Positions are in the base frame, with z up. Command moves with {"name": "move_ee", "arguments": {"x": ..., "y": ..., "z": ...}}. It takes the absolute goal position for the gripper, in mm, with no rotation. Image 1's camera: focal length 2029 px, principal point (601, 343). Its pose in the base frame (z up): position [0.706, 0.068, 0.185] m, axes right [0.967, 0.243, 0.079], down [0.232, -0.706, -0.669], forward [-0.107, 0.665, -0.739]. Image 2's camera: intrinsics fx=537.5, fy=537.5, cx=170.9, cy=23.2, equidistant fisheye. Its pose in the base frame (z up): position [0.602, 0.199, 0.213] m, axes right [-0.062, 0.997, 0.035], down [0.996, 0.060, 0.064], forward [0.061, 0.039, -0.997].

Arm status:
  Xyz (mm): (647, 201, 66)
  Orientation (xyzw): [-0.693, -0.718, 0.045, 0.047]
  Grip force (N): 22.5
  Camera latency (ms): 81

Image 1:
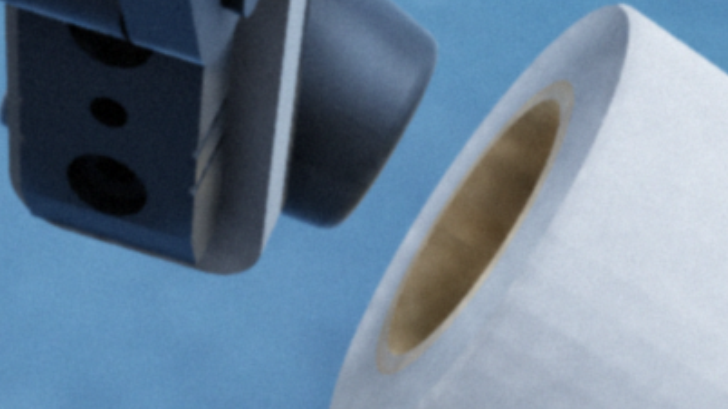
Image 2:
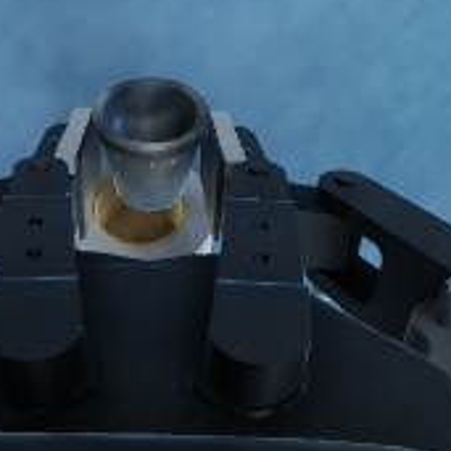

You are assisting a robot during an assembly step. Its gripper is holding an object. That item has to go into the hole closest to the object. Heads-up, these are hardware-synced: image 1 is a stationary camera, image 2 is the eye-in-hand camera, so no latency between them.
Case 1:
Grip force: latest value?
22.5 N
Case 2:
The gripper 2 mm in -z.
{"name": "move_ee", "arguments": {"x": 647, "y": 201, "z": 64}}
